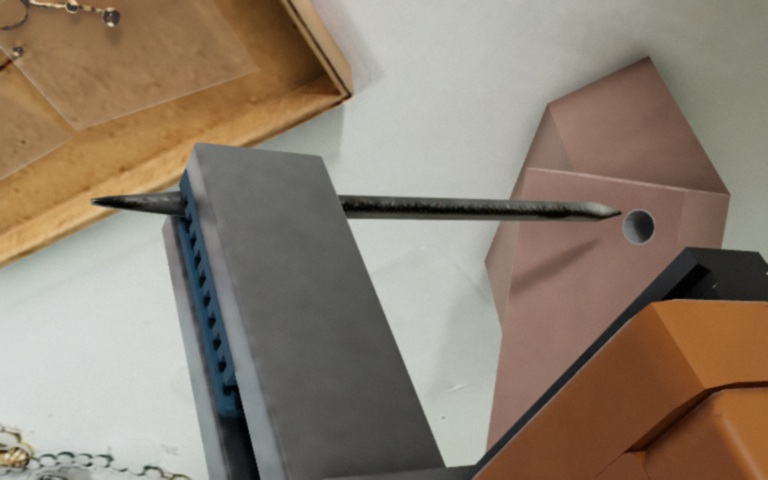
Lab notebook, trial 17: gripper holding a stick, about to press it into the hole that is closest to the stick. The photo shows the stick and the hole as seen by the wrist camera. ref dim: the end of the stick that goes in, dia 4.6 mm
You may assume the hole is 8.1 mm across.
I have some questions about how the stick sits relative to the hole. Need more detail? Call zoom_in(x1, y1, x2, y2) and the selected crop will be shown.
zoom_in(540, 130, 710, 300)
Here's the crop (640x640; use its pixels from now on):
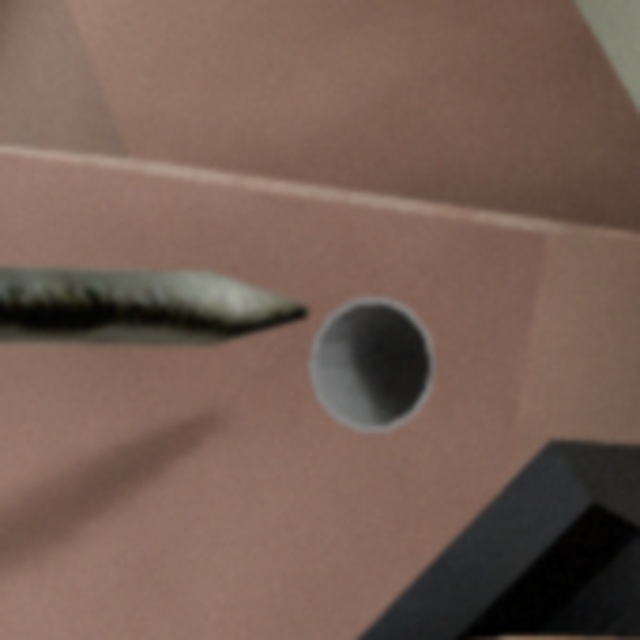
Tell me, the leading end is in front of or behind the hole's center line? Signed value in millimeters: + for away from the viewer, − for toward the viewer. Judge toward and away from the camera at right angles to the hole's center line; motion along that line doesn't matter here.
-0.3
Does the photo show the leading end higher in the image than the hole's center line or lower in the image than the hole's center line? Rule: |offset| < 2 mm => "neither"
Higher
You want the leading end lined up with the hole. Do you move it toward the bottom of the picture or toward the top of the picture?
Down
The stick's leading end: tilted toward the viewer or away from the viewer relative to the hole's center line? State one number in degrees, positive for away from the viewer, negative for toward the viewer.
-12
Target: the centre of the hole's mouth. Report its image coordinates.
[372, 364]
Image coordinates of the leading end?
[303, 311]
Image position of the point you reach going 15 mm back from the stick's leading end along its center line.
[131, 308]
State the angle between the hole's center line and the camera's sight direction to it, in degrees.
29
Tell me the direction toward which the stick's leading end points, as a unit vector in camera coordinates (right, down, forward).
[0.84, 0.00, 0.55]
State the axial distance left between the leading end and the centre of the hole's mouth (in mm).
9.3
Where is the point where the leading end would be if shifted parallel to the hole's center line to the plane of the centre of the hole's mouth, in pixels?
[377, 314]
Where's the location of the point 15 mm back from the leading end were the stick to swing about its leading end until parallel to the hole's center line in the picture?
[174, 307]
